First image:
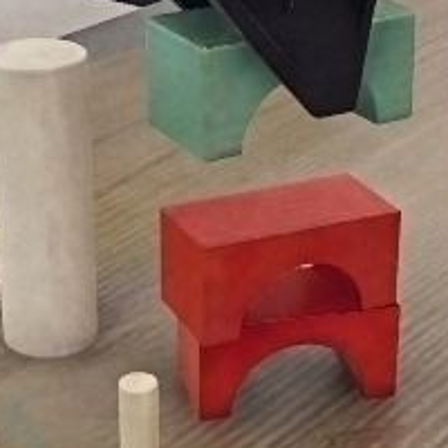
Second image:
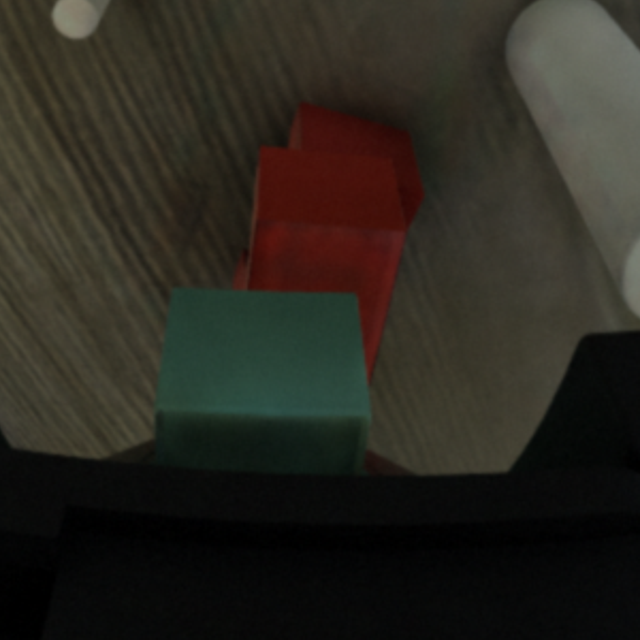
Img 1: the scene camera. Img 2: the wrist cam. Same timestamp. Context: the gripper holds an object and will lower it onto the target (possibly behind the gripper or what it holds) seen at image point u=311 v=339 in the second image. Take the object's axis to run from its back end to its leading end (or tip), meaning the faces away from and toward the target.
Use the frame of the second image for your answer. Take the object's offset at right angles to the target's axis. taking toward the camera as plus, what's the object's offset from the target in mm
+8.2 mm

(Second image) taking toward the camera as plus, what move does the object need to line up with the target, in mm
-8.2 mm

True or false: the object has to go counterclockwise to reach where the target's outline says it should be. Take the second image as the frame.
False.

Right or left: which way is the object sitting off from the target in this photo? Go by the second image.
left
